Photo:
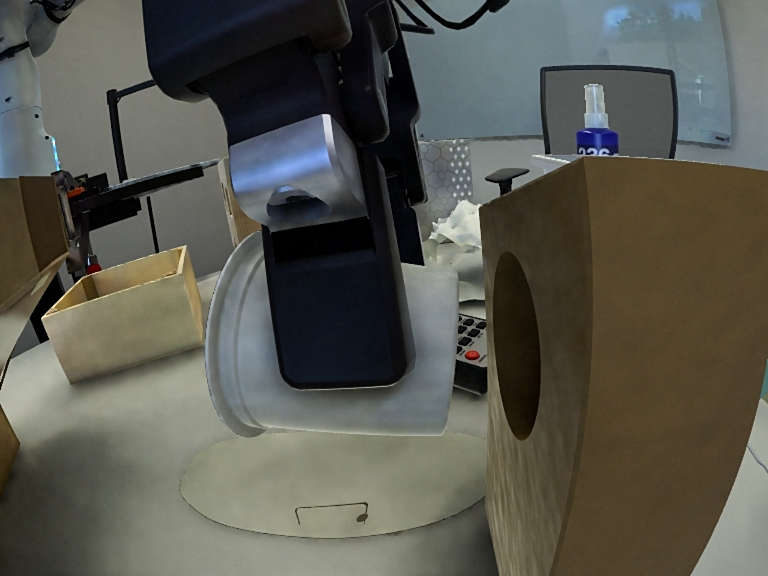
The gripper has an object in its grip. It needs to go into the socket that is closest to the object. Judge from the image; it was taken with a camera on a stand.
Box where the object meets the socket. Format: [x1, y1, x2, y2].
[190, 116, 650, 576]
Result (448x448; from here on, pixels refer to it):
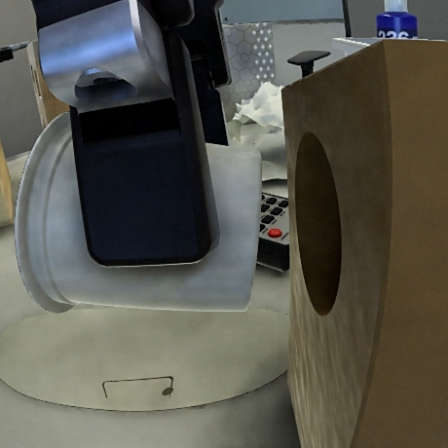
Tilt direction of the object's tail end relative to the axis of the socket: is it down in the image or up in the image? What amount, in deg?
up, 9.0°
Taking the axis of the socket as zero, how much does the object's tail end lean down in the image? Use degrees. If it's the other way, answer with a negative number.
-9.0
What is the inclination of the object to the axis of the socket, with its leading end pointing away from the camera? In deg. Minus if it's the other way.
-0.6
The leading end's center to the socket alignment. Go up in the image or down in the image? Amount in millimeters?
0 mm
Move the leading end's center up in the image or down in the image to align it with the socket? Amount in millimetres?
0 mm
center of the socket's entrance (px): [313, 224]
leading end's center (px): [254, 231]
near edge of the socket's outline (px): [340, 220]
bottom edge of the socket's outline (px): [318, 314]
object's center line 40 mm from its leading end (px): [89, 215]
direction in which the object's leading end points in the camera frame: [0.99, 0.07, -0.14]
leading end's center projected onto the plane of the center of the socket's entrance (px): [313, 225]
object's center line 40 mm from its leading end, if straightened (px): [87, 240]
